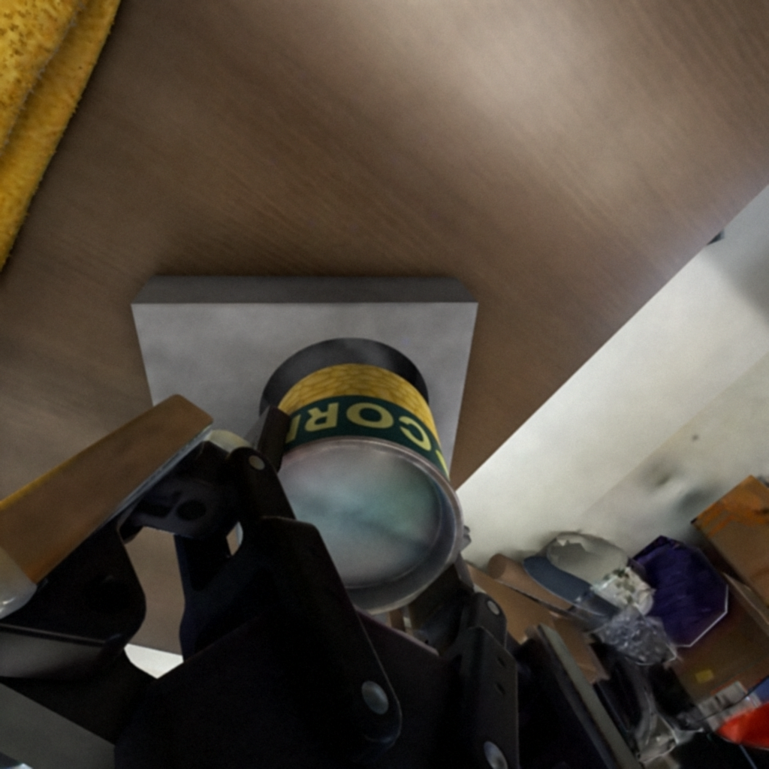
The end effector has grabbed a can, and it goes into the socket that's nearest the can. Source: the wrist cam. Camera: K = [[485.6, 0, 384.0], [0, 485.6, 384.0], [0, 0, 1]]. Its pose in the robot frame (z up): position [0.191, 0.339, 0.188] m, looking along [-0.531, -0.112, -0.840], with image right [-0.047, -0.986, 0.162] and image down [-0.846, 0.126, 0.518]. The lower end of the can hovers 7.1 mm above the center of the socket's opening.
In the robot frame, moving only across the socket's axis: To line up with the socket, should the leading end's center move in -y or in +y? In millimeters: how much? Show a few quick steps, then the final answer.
Move right ≈ -1.3 mm, along [0.05, -1.00, 0.00]
Move away from the camera ≈ -7.1 mm, along [-1.00, -0.05, 0.00]
y: -1.3 × -1.0 + -7.1 × -0.05 = 1.7 mm
Final answer: 1.7 mm +y
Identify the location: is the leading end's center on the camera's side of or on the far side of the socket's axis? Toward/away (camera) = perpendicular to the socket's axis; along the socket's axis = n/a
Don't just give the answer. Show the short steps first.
Leading end at (353, 438), socket at (346, 414)
Gap along the axis ≈ 7.1 mm
Pushed straight in, it lands at (352, 427)
Its miss has a component of 14.2 px away from the camera
Scale that way ≈ 2.01 px/mm
Offset = 14.2 / 2.01 = 7.1 mm
Final answer: far side
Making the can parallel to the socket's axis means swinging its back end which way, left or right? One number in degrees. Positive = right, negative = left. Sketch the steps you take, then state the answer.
Leading end at (353, 438)
50 mm back along its center line: (351, 523)
If it were straight, that would be at (371, 536)
The difference has a component of 17.3 px left
At about 3.29 px/mm, that's 17.3 / 3.29 = 5.3 mm
Its back end leans asin(5.3 / 50) = 6° that way, so its leading end points right
Final answer: +6
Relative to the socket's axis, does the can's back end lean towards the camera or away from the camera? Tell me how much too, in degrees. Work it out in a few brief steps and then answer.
Leading end at (353, 438)
50 mm back along its center line: (351, 523)
If it were straight, that would be at (371, 536)
The difference has a component of 15.5 px towards the camera
At about 2.25 px/mm, that's 15.5 / 2.25 = 6.9 mm
Its back end leans asin(6.9 / 50) = 8° that way, so its leading end points away from the camera
Final answer: 8° towards
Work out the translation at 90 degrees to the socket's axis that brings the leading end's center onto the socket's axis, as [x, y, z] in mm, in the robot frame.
[7.0, 1.7, 0.0]
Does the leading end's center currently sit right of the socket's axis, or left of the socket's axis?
right
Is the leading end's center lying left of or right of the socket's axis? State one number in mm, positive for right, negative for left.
+1.3
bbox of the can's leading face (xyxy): [272, 363, 434, 503]
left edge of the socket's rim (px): (261, 429)
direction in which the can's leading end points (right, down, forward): [-0.04, -0.41, 0.91]
